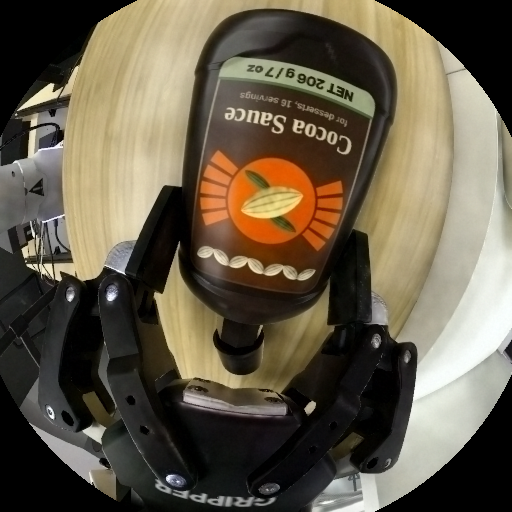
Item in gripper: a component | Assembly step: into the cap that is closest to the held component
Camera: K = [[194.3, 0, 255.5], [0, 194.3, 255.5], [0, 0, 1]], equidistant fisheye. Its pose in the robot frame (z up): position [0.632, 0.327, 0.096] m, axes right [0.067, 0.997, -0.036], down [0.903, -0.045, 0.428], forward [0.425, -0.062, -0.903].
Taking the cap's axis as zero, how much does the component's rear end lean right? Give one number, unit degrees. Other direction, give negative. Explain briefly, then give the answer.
Leading end at (238,330)
50 mm back along its center line: (256,258)
If it were straight, that would be at (228,253)
The difference has a component of 26.7 px right
At about 2.23 px/mm, that's 26.7 / 2.23 = 12.0 mm
Its rear end leans asin(12.0 / 50) = 14° that way, so its leading end points left
Final answer: 14
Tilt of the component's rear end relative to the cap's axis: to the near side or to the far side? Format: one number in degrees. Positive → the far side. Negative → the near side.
-5
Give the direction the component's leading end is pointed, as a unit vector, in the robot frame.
[0.96, -0.28, -0.04]
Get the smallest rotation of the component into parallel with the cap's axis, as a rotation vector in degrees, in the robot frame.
[0, -2, 15]
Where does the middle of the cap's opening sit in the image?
(238,335)
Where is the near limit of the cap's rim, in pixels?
(241,352)
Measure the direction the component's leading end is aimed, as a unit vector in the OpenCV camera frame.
[-0.21, 0.86, 0.46]
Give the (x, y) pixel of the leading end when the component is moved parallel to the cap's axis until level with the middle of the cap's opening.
(238,335)
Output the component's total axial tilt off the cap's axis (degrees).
15°
